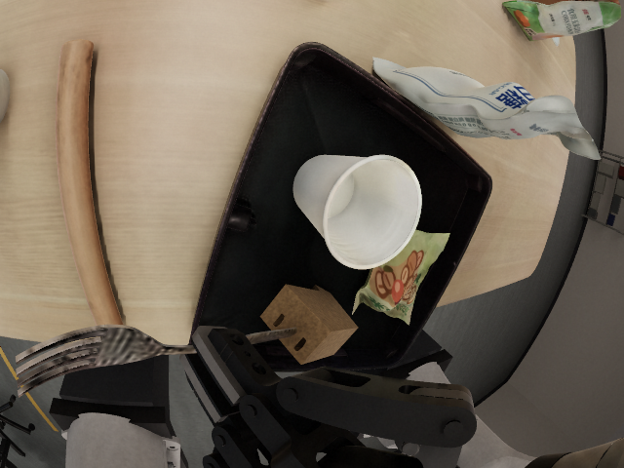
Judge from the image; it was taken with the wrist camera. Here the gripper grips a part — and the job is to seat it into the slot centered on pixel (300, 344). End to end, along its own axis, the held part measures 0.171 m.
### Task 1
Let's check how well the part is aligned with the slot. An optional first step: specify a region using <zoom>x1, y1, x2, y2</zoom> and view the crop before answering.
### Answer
<zoom>250, 290, 350, 390</zoom>
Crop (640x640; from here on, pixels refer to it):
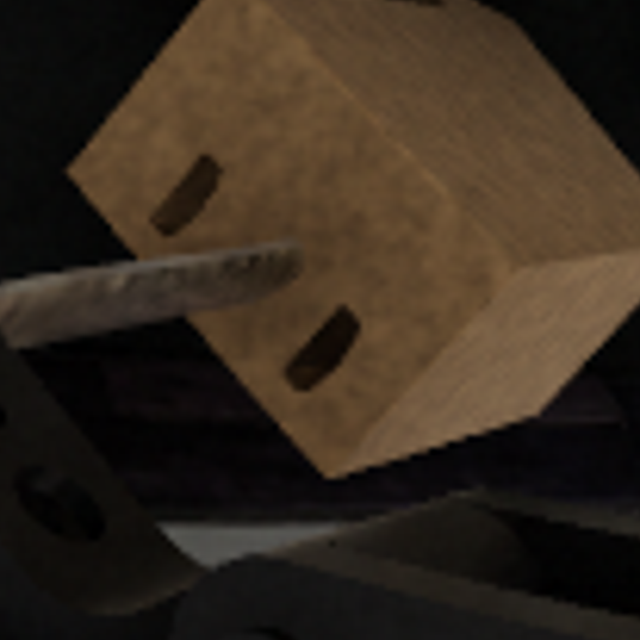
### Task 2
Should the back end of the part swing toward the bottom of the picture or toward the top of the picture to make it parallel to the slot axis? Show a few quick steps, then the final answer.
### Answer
Leading end at [293, 270]
30 mm back along its center line: [152, 297]
If it were straight, that would be at [140, 281]
The difference has a component of 17.7 px toward the bottom of the picture
At about 9.93 px/mm, that's 17.7 / 9.93 = 1.8 mm
Its back end leans asin(1.8 / 30) = 3° that way, so its leading end points toward the top of the picture
So: Up
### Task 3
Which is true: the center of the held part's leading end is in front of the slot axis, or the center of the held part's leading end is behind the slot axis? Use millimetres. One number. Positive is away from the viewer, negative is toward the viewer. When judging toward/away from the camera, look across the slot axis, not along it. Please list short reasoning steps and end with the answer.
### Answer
Leading end at [293, 270], slot at [324, 352]
Gap along the axis ≈ 1.1 mm
Pushed straight in, it lands at [298, 270]
Its miss has a component of 13.9 px away from the viewer
Scale that way ≈ 7.62 px/mm
Offset = 13.9 / 7.62 = 1.8 mm
So: 1.8
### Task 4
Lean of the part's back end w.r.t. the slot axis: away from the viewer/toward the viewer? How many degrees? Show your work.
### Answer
Leading end at [293, 270]
30 mm back along its center line: [152, 297]
If it were straight, that would be at [140, 281]
The difference has a component of 9.5 px toward the viewer
At about 8.22 px/mm, that's 9.5 / 8.22 = 1.2 mm
Its back end leans asin(1.2 / 30) = 2° that way, so its leading end points away from the viewer
So: Toward, 2°
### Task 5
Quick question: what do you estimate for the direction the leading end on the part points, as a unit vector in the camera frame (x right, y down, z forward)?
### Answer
[0.41, 0.22, 0.88]
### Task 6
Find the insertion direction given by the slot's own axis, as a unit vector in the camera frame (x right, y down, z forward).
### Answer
[0.45, 0.27, 0.85]
